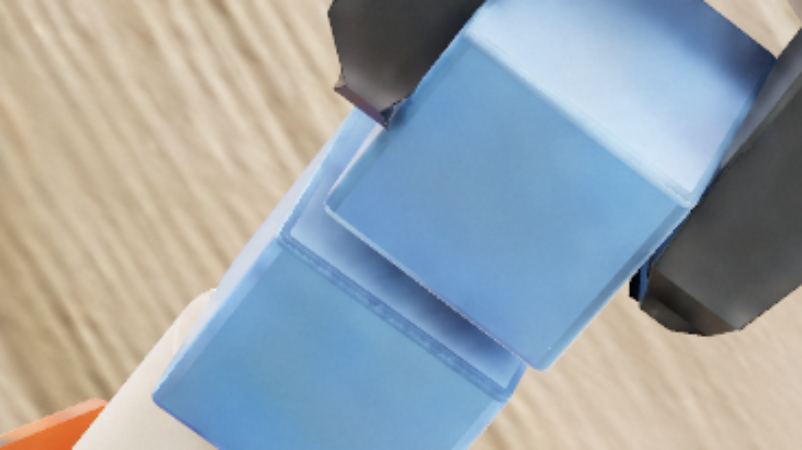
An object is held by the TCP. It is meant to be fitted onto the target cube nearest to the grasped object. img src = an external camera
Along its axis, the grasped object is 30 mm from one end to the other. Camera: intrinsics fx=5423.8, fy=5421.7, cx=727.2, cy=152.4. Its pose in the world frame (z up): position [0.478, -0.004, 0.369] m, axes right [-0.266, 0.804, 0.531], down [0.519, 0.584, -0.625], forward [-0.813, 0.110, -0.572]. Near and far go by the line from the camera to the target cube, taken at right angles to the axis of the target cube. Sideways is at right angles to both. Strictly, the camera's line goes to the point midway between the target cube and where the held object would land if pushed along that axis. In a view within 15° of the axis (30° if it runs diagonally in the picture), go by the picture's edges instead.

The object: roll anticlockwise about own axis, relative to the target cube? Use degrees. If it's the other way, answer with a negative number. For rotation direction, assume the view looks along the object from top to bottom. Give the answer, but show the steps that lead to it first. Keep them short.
Across its bottom, its midline runs from [367, 135] to [588, 303]
Matched to the target cube, that would run from [366, 137] to [589, 301]
So it's rolled about 2° clockwise
=> -2
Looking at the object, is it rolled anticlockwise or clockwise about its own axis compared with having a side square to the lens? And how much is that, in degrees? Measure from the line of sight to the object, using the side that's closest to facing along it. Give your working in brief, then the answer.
Across its bottom, its midline runs from [367, 135] to [588, 303]
Square to the camera, that would run from [372, 129] to [583, 310]
So it's rolled about 5° anticlockwise
=> 5° anticlockwise
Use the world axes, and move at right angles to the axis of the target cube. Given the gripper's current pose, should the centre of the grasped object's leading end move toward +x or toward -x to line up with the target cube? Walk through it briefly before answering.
Move to the right ≈ -1.8 mm, along [0.10, 1.00, 0.00]
Move away from the viewer ≈ -2.4 mm, along [-1.00, 0.10, 0.00]
x: -1.8 × 0.1 + -2.4 × -1.0 = 2.2 mm
=> +x
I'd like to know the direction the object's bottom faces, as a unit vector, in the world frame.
[-0.04, -0.01, -1.00]
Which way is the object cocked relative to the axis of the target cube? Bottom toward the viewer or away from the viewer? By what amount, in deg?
2° away
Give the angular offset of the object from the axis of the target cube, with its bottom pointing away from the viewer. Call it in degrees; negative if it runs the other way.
2
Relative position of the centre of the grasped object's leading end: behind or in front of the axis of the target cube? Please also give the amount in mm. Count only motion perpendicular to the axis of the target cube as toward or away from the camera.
2.4 mm behind
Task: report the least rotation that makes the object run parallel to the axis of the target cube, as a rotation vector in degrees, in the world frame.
[1, -2, 0]
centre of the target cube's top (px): [436, 244]
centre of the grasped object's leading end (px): [478, 219]
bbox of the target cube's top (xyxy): [274, 92, 589, 402]
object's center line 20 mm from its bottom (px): [576, 104]
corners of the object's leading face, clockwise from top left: [416, 63], [633, 228], [541, 381], [315, 210]
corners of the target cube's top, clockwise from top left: [363, 92], [589, 256], [511, 402], [274, 233]
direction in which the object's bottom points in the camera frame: [-0.53, 0.60, 0.60]
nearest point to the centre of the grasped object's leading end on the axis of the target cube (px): [456, 220]
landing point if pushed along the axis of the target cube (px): [458, 244]
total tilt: 2°
